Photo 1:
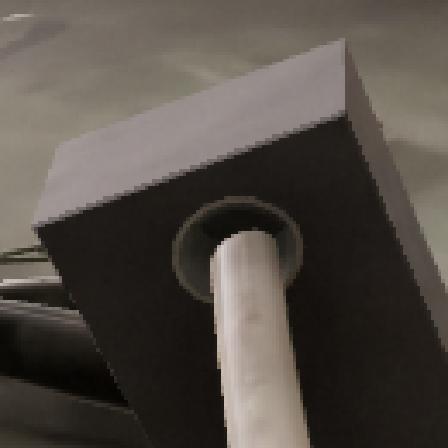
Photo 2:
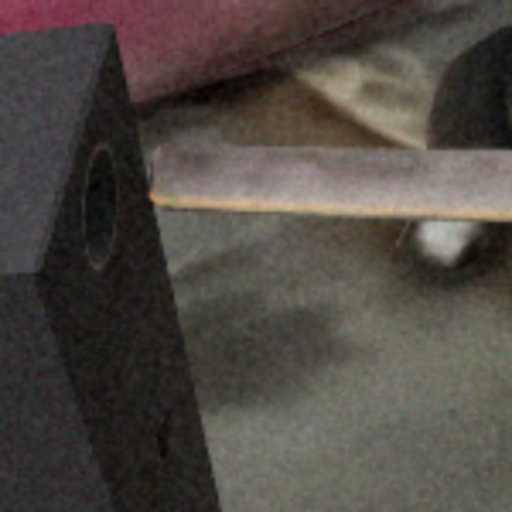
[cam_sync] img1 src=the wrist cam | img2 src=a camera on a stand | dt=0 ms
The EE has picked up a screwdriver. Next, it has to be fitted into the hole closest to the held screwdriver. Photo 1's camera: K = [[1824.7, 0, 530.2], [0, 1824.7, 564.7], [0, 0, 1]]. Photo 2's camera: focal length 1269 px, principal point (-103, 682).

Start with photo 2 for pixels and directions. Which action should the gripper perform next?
Tilt the screwdriver's rear end 5 deg toward the top of the picture and 10 deg toward the viewer, pivoting on its leading end. Move the screwdriver 2.0 mm toward the bottom of the picture. Then push it straight in.
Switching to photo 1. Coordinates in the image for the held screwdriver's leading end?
(243, 251)
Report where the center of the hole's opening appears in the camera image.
(238, 254)
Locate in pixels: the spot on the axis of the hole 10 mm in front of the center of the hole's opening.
(231, 314)
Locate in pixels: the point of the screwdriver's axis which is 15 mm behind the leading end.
(263, 376)
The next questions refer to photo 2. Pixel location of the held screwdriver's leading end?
(148, 176)
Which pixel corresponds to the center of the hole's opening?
(101, 207)
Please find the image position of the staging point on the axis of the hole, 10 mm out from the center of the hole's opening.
(232, 200)
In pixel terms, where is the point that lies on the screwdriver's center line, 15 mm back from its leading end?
(357, 184)
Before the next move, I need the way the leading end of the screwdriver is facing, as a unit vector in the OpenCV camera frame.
[-0.96, -0.13, 0.24]
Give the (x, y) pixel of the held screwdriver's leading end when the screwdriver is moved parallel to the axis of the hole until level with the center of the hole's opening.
(100, 178)
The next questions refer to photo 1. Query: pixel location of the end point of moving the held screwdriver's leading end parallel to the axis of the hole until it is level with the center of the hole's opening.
(245, 229)
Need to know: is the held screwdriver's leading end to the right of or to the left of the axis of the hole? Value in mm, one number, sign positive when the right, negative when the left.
0.4
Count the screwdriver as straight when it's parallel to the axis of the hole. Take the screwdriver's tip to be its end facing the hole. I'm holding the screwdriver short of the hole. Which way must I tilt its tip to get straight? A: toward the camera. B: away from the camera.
B
